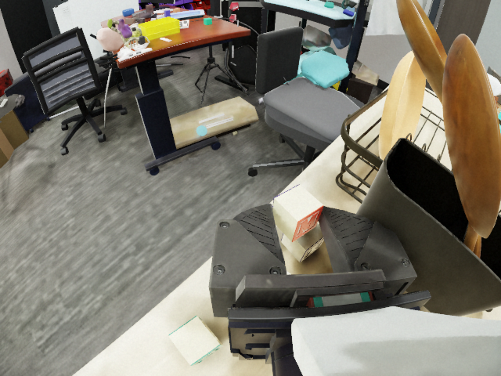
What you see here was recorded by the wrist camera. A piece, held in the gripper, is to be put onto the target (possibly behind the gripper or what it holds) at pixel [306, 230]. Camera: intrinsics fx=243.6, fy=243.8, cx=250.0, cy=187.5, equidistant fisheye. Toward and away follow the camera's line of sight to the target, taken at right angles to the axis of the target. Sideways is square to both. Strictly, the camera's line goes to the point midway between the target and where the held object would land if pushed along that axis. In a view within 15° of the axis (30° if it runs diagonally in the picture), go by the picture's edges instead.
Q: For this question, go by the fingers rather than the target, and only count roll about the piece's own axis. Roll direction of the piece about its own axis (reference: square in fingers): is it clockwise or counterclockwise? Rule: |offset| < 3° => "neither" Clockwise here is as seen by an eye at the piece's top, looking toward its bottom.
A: Counterclockwise

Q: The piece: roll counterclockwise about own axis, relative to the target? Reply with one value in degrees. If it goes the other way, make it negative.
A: -2

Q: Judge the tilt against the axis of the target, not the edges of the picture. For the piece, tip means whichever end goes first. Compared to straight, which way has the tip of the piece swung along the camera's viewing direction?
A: Toward the camera

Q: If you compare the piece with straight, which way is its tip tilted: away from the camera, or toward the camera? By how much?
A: Toward the camera, 6 degrees

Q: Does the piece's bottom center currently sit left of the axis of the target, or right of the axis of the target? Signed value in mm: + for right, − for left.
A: -14.1

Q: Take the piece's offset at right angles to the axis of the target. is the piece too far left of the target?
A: yes

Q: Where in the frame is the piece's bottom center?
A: (293, 223)

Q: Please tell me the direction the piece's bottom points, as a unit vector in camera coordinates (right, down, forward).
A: [-0.03, 0.71, 0.71]

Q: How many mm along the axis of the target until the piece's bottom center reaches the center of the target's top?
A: 8.7 mm

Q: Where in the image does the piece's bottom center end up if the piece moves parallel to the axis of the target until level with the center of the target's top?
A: (291, 227)

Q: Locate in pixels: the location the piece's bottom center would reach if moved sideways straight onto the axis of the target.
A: (308, 226)
